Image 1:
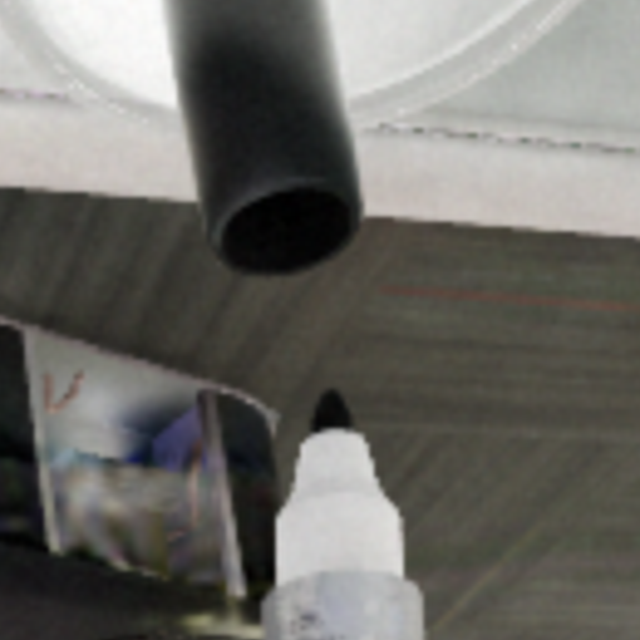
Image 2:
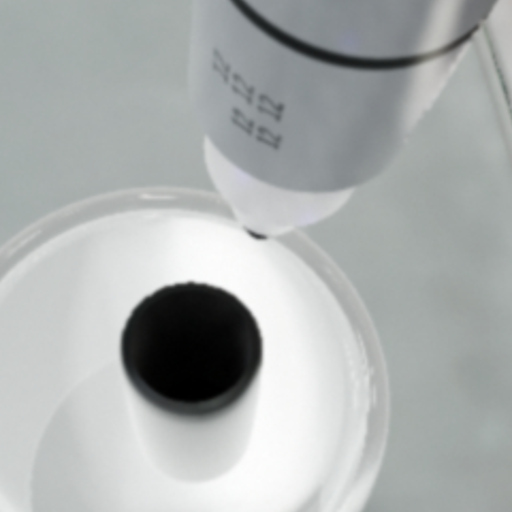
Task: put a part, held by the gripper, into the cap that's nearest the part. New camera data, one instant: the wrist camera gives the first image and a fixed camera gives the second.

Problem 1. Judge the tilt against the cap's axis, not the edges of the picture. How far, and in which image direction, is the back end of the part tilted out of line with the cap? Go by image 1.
7° to the left

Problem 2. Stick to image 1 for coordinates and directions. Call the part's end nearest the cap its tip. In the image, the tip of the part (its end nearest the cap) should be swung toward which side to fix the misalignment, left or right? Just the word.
left

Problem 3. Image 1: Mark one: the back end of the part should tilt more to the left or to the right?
right

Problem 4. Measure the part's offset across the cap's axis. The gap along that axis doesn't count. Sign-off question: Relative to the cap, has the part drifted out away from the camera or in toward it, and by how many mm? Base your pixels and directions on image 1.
Out away from the camera, 9.1 mm

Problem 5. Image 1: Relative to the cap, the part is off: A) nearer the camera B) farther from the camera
B

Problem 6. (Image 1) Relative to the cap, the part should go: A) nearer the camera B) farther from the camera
A

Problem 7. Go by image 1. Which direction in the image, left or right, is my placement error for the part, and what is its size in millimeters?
Right, 1.4 mm
